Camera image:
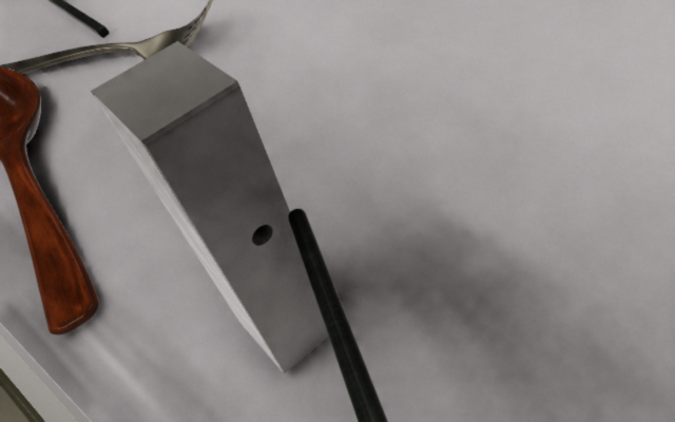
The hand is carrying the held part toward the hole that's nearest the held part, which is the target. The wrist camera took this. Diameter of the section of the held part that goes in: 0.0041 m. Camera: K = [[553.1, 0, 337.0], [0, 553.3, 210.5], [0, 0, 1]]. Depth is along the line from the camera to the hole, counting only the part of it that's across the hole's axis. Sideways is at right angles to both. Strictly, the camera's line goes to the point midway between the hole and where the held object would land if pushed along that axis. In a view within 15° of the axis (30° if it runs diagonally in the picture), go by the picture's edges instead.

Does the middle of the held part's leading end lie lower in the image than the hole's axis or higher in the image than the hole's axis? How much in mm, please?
Higher, 8.4 mm
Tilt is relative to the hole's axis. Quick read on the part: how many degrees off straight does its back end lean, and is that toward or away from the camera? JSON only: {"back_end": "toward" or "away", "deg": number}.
{"back_end": "toward", "deg": 6.5}
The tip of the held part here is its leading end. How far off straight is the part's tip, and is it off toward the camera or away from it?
6.5°, away from the camera
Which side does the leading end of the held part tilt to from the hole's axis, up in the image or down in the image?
Up
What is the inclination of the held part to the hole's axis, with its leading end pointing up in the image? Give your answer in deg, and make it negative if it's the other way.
21.1
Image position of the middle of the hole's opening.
(262, 235)
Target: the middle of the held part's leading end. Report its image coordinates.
(295, 212)
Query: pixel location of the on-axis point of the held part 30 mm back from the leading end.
(337, 325)
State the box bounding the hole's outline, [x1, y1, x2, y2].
[252, 224, 272, 245]
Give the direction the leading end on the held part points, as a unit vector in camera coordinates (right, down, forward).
[-0.30, -0.67, 0.68]
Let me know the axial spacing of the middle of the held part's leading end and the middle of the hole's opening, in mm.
4.1 mm
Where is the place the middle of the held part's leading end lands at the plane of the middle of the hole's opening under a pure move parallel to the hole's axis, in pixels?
(284, 203)
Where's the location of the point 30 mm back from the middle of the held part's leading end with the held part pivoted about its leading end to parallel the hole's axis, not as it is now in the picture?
(391, 293)
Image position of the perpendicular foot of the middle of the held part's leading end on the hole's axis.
(272, 244)
